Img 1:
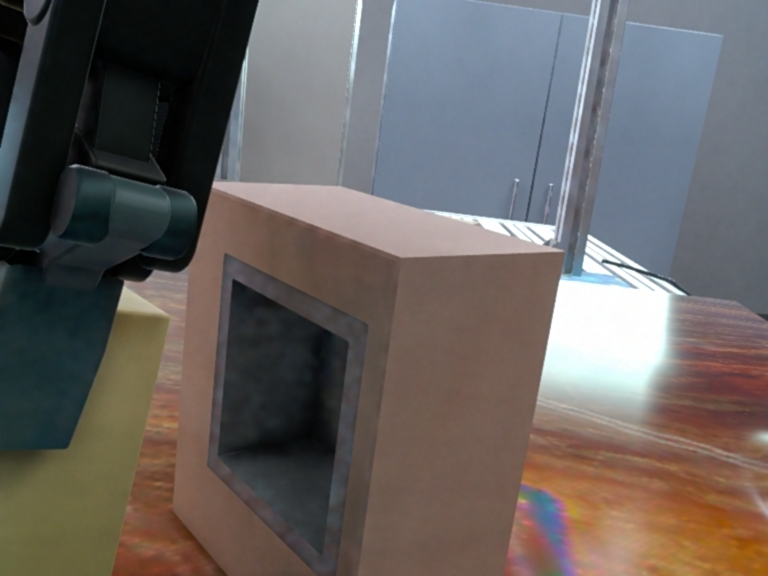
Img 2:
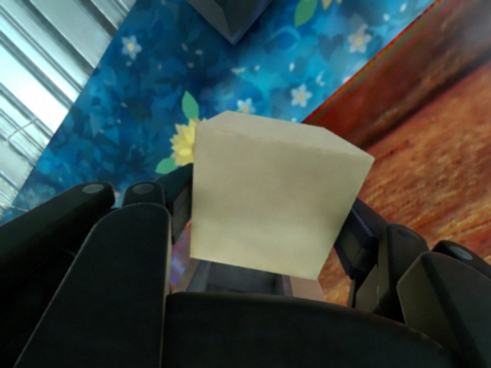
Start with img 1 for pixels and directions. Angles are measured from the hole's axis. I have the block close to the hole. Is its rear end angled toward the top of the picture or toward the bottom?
Top
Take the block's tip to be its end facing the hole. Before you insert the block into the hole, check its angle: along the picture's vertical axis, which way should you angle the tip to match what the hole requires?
Up
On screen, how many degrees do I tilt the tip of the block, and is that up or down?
9°, up
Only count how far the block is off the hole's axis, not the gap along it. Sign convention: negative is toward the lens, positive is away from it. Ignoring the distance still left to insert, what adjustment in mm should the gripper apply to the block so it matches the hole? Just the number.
6.1
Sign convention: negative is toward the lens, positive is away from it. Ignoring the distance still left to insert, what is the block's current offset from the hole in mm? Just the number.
-6.1
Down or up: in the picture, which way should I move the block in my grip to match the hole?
down
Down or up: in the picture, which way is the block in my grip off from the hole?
up
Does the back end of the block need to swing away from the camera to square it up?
Yes
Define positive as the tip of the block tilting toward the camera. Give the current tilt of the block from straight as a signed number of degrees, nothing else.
-5
